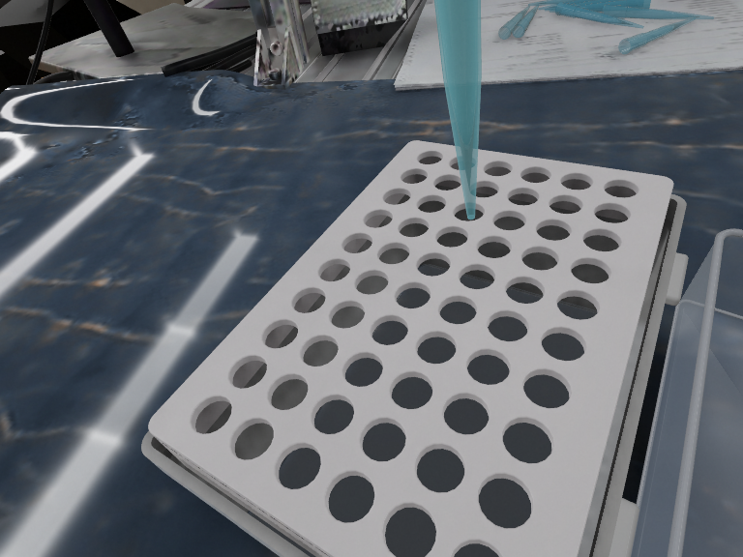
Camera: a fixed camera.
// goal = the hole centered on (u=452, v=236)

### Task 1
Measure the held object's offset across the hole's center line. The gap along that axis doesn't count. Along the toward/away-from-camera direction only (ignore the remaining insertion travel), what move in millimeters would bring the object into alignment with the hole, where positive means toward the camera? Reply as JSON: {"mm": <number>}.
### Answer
{"mm": -7.8}

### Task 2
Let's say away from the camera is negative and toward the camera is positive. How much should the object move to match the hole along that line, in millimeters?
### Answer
-7.8 mm

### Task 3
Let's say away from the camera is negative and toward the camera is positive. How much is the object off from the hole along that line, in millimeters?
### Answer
+7.8 mm

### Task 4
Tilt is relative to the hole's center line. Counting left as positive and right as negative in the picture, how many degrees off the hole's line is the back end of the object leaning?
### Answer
3°

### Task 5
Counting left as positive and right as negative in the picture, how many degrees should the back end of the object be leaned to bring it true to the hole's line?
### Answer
-3°

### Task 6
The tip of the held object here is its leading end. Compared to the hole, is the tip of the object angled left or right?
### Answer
Right.

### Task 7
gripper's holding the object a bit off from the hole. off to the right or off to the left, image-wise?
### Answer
to the right

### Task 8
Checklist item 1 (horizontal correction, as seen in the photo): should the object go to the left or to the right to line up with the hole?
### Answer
Left

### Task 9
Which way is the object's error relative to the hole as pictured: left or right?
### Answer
Right

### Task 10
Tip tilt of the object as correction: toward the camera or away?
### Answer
As correction, the tip should be tilted 4° toward the camera.

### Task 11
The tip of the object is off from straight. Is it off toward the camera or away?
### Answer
away

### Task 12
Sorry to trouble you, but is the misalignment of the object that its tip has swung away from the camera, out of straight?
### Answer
Yes
